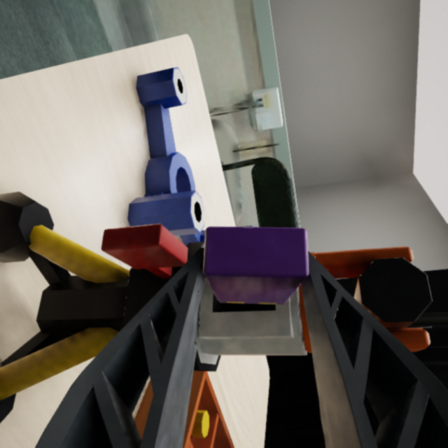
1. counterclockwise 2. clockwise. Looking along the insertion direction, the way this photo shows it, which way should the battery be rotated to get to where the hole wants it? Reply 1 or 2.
1

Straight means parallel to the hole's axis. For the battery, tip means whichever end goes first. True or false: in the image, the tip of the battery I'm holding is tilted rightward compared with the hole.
False

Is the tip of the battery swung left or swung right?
It's swung left.

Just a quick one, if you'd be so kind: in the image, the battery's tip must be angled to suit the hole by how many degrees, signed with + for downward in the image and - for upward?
+3.5°

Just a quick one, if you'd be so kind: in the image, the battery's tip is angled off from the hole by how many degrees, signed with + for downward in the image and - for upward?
-3.5°

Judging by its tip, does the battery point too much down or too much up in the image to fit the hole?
up

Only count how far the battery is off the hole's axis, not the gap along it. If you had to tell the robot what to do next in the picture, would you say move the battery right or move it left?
I'd say move it left.
